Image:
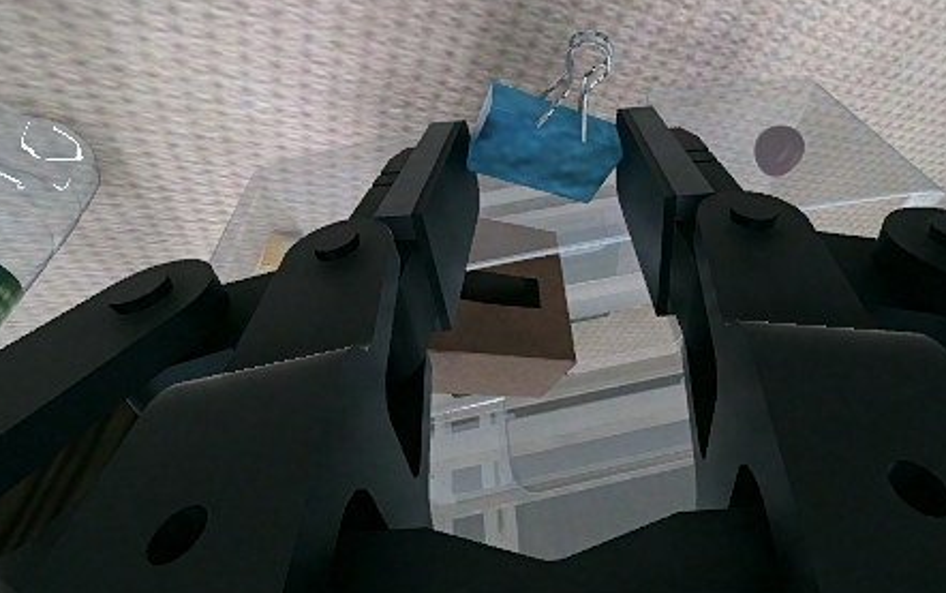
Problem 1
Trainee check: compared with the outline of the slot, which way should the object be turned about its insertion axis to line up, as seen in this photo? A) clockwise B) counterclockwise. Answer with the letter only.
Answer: B
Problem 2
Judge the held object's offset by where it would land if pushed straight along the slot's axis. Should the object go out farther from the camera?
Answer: Yes
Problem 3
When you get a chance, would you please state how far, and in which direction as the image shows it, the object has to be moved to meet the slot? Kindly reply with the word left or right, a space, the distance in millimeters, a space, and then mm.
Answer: right 9 mm
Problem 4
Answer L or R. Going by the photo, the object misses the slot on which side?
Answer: L
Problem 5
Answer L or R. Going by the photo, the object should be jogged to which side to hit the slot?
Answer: R
